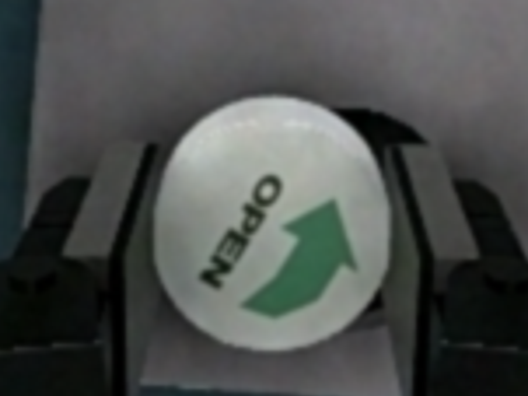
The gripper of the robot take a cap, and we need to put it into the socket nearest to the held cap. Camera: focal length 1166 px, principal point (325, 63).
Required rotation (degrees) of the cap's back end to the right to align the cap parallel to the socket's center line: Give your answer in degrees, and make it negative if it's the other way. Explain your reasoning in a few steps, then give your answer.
Leading end at (272, 207)
10 mm back along its center line: (272, 229)
If it were straight, that would be at (272, 222)
The difference has a component of 0.3 px to the right
At about 7.51 px/mm, that's 0.3 / 7.51 = 0.0 mm
Its back end leans asin(0.0 / 10) = 0° that way
Answer: 0
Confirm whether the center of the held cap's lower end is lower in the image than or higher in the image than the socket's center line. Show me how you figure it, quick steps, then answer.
Leading end at (272, 207), socket at (346, 220)
Gap along the axis ≈ 3.7 mm
Pushed straight in, it lands at (272, 202)
Its miss has a component of 19.3 px toward the top of the picture
Scale that way ≈ 6.81 px/mm
Offset = 19.3 / 6.81 = 2.8 mm
Answer: Higher
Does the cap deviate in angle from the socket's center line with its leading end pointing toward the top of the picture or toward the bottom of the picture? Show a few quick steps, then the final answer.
Leading end at (272, 207)
10 mm back along its center line: (272, 229)
If it were straight, that would be at (272, 222)
The difference has a component of 7.5 px toward the bottom of the picture
At about 7.41 px/mm, that's 7.5 / 7.41 = 1.0 mm
Its back end leans asin(1.0 / 10) = 6° that way, so its leading end points toward the top of the picture
Answer: Up
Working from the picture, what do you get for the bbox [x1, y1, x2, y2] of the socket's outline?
[233, 108, 459, 331]
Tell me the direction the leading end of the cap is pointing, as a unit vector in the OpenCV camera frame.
[-0.04, -0.18, 0.98]
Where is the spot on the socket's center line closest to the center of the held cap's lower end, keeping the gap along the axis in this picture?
(348, 226)
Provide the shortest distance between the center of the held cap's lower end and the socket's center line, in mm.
11.1 mm
